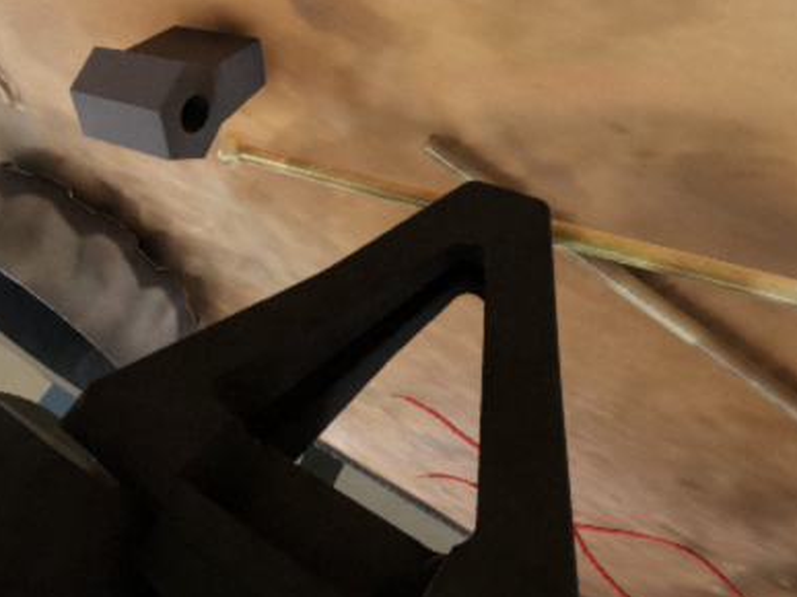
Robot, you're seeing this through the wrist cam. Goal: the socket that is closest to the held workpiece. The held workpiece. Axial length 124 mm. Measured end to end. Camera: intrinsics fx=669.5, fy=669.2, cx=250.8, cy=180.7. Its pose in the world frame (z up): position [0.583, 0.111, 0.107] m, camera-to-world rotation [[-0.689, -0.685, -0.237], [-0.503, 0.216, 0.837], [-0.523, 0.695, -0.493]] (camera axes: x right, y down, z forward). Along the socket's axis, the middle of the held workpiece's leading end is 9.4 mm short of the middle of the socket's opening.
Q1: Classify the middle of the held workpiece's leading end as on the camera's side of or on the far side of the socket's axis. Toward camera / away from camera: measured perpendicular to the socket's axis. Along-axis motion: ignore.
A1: far side
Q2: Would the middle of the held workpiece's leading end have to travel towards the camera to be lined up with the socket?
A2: yes
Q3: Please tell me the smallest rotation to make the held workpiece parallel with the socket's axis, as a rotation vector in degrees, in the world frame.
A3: [-2, 1, 2]
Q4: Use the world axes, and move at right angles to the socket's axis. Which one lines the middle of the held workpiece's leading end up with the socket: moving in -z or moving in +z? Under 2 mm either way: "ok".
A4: -z
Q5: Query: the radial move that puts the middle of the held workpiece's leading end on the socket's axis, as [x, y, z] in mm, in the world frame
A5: [4.3, -3.3, -3.1]
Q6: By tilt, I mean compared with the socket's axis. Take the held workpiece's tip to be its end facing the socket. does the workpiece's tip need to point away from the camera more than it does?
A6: yes
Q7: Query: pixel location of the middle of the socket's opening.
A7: x=195, y=113
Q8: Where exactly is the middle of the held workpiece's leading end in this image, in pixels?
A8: x=227, y=148
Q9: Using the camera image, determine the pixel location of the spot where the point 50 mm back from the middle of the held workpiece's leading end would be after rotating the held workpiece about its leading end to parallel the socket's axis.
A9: x=446, y=207
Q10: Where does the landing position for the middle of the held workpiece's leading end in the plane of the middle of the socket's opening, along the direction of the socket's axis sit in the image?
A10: x=195, y=140
